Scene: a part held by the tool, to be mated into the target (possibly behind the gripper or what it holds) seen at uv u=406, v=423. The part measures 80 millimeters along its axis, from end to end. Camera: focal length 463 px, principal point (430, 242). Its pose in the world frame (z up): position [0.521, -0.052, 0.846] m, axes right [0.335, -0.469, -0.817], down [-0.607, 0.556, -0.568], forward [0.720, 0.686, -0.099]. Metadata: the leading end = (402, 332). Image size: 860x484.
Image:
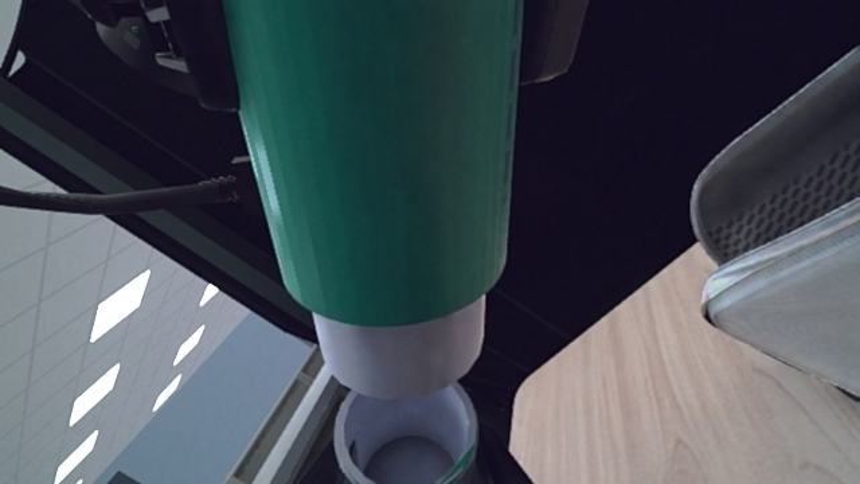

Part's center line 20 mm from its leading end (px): (389, 188)
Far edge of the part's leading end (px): (399, 282)
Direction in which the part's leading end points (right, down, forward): [0.03, 0.83, 0.55]
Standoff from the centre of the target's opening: 29.5 mm
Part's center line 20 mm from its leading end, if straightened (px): (394, 205)
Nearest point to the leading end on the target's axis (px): (398, 314)
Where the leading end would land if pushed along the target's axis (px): (409, 439)

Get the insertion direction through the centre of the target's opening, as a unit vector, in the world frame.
[0.04, 0.87, -0.48]

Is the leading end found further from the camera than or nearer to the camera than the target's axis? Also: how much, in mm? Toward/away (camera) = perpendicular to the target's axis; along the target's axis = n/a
Nearer, 2.8 mm

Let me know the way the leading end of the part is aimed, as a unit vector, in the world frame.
[-0.10, 0.83, -0.55]

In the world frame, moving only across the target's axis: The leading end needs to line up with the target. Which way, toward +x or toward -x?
+x

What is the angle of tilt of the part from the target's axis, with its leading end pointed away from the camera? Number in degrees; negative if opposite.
-9

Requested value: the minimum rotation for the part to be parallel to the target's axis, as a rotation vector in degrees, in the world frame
[5, -4, -7]
